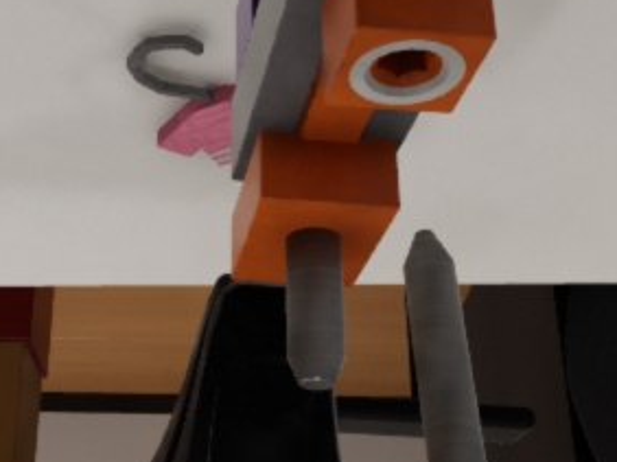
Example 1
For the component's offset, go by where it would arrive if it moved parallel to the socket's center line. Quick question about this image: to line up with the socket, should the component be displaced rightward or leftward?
It should be displaced leftward.
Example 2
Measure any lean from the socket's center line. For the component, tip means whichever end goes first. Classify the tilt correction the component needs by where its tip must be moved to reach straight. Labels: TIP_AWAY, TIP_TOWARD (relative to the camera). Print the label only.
TIP_TOWARD
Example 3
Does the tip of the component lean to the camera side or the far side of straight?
It leans to the far side, by 8°.
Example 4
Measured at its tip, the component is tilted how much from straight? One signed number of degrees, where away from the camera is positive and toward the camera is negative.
+8°
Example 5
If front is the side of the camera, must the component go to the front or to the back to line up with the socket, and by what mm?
To the back, 1.8 mm.
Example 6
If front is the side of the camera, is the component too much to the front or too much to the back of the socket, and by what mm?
Too much to the front, 1.8 mm.
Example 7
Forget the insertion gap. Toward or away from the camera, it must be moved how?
Away from the camera
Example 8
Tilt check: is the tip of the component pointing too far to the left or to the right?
left
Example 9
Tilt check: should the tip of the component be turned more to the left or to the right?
right
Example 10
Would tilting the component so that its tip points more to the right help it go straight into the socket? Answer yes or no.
yes
